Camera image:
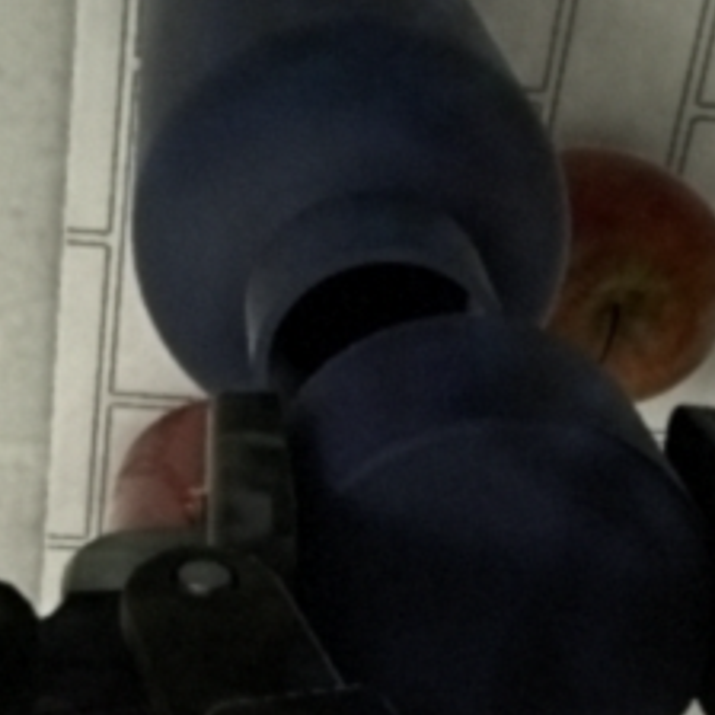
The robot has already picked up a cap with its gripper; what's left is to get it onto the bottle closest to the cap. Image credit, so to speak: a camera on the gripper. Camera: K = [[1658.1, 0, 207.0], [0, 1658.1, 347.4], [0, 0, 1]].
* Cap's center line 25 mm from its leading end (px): (491, 615)
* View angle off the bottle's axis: 28 degrees
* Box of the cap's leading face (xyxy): [256, 310, 651, 665]
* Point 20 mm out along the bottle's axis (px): (400, 439)
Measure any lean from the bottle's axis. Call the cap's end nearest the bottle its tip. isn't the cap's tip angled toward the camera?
no
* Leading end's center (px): (453, 495)
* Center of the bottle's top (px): (382, 367)
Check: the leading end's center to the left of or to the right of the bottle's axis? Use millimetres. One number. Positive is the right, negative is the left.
4
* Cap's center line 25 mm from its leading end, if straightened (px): (494, 637)
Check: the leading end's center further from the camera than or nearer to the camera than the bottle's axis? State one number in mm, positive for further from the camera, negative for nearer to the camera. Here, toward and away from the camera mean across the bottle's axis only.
-12
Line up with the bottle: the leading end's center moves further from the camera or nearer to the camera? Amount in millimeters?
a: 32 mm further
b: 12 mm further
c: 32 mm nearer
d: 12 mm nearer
b
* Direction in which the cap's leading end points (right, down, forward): [0.00, -0.36, 0.93]
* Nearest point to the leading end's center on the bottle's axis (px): (438, 591)
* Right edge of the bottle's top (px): (510, 333)
